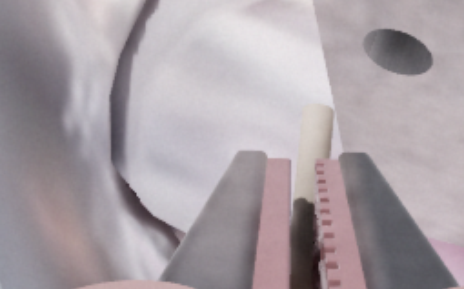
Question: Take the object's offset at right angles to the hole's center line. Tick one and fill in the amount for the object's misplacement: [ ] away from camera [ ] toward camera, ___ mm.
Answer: Away from camera, 10 mm

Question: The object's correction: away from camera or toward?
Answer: Toward the camera.

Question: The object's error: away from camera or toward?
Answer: Away from the camera.

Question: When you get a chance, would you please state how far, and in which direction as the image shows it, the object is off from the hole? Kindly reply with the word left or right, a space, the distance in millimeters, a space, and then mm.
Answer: left 8 mm

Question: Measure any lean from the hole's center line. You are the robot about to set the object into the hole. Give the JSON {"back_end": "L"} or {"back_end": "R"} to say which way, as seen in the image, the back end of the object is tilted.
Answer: {"back_end": "R"}

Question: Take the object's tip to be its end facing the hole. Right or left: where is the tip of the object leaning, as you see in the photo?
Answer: left

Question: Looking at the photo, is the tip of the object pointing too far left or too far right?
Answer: It's pointing too far left.
